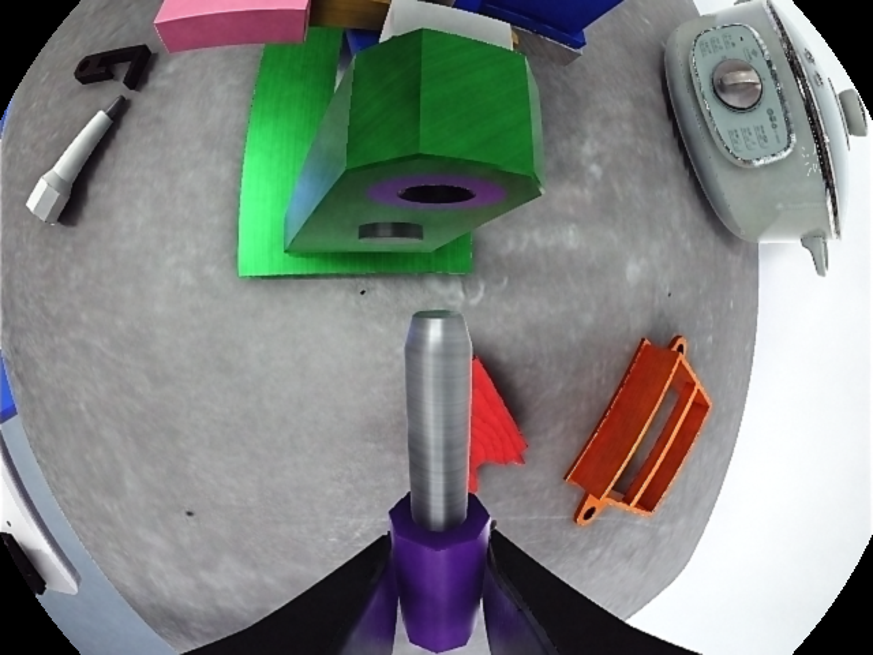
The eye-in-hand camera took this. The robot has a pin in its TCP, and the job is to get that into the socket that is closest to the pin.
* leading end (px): (437, 312)
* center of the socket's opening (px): (436, 194)
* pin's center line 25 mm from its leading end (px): (439, 492)
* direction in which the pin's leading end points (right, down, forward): [-0.01, -0.99, -0.16]
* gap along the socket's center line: 14.8 mm
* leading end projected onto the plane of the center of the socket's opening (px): (437, 185)
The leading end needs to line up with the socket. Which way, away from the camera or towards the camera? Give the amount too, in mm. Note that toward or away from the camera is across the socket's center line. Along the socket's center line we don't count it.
4.6 mm away
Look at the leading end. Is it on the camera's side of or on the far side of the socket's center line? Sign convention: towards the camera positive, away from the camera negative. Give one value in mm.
+4.6
